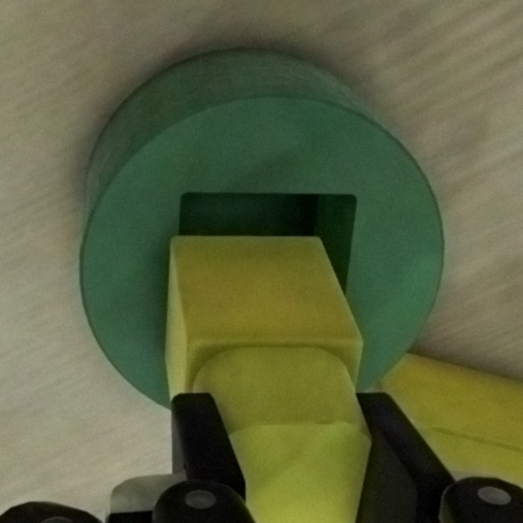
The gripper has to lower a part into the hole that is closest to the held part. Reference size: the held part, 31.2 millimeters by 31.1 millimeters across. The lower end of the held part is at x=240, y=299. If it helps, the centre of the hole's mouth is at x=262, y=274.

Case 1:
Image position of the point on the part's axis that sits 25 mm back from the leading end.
x=257, y=368
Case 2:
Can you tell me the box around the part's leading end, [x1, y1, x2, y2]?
[164, 235, 321, 359]
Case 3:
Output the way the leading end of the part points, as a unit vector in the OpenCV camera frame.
[-0.05, -0.53, 0.84]
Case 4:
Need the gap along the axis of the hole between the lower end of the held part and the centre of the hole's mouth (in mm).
2.8
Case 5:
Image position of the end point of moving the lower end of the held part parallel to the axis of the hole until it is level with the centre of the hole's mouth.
x=238, y=293
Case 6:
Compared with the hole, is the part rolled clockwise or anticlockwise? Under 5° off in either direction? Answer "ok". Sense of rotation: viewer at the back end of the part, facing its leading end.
ok
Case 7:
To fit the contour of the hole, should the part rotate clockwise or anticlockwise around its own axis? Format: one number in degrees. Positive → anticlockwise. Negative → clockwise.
0.1
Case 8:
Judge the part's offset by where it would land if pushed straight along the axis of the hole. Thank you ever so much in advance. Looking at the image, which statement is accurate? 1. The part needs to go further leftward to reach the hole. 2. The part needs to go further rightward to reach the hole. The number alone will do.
2
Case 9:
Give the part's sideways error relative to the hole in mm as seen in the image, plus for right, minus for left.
-6.1 mm
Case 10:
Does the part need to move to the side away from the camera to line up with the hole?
No
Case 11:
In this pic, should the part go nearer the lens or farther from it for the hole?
Nearer
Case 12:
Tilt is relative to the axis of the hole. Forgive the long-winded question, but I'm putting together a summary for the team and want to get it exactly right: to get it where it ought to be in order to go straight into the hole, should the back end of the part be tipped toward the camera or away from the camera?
Toward
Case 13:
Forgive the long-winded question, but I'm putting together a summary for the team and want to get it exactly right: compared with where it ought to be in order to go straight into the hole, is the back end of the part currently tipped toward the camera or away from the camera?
Away
